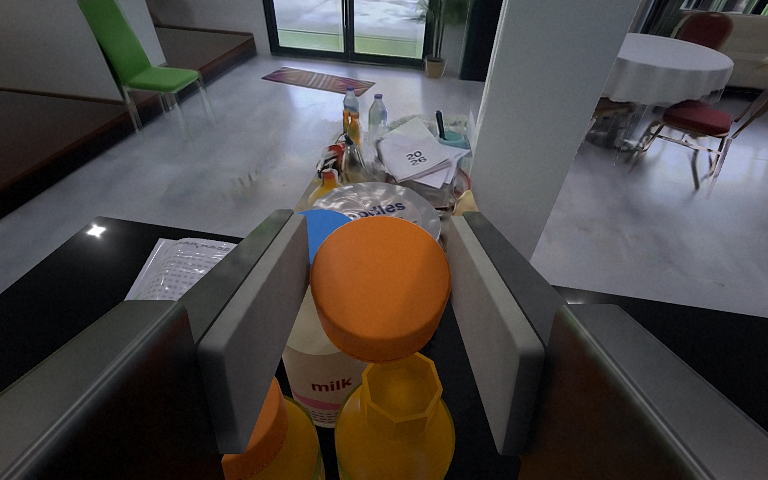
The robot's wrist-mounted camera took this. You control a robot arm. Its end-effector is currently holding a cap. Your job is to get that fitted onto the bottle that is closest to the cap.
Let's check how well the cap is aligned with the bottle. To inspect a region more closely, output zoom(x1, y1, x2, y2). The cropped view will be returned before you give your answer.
zoom(240, 210, 510, 480)
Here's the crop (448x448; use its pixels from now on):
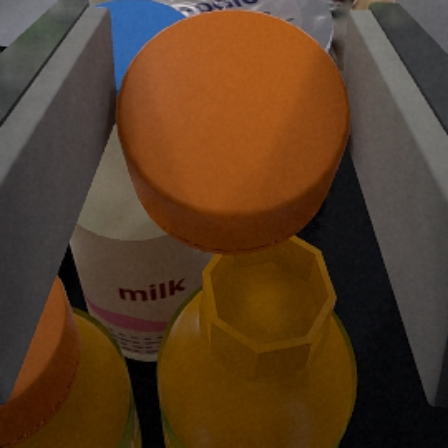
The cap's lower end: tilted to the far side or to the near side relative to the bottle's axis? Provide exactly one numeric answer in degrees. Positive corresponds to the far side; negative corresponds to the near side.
16
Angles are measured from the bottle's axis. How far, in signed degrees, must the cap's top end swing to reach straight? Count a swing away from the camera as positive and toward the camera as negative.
+16°
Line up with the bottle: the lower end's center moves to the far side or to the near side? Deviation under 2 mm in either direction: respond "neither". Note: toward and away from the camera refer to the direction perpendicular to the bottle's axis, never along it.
neither
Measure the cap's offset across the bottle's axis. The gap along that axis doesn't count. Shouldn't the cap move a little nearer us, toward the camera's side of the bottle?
Yes
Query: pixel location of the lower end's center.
[231, 151]
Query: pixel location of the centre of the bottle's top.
[268, 284]
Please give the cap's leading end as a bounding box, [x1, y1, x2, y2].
[130, 64, 332, 255]
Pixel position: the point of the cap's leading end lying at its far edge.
[242, 65]
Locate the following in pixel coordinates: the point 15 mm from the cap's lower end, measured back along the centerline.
[233, 109]
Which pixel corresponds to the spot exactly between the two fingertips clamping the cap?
[228, 63]
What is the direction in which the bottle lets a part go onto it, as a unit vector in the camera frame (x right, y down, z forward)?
[-0.04, 0.75, 0.67]
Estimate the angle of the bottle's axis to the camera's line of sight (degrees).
28°
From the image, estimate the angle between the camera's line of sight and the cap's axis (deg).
23°
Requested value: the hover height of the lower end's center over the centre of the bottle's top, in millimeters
39.0 mm
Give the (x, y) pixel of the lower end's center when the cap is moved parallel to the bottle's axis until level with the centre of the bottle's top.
[226, 274]
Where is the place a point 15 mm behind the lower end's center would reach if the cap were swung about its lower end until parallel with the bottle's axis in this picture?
[235, 85]
